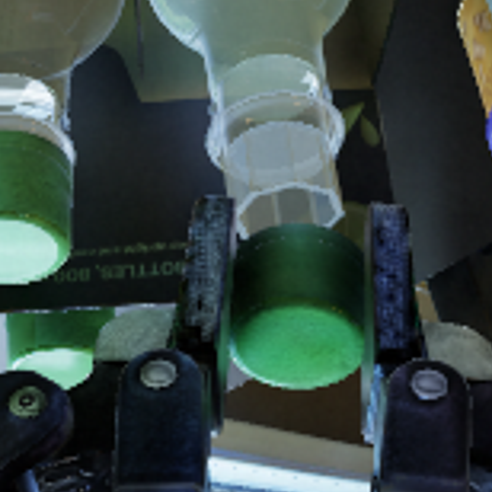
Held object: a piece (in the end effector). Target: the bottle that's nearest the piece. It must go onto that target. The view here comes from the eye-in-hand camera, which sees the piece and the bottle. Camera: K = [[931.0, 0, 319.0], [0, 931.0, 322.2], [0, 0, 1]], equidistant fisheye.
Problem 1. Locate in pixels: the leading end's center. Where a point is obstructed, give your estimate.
(299, 274)
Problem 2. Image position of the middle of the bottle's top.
(287, 215)
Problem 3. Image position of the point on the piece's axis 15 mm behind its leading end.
(296, 336)
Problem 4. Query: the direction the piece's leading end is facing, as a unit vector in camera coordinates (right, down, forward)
[0.01, -0.75, 0.66]
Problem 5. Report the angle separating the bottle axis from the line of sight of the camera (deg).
57 deg
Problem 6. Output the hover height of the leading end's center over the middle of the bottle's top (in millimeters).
7.7 mm
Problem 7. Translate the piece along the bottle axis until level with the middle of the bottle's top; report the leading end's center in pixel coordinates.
(293, 238)
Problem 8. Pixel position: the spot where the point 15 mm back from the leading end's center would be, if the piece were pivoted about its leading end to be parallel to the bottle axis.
(310, 347)
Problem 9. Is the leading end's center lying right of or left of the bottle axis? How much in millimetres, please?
right, 0.6 mm
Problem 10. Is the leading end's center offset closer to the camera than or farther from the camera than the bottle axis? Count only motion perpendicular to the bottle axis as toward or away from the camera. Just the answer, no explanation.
farther
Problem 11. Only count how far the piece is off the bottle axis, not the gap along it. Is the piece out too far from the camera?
Yes
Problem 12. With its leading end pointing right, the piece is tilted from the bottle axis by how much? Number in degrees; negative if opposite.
8
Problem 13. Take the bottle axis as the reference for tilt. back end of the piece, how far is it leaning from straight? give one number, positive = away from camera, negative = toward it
-15°
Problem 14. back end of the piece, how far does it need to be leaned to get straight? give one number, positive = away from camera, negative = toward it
+15°
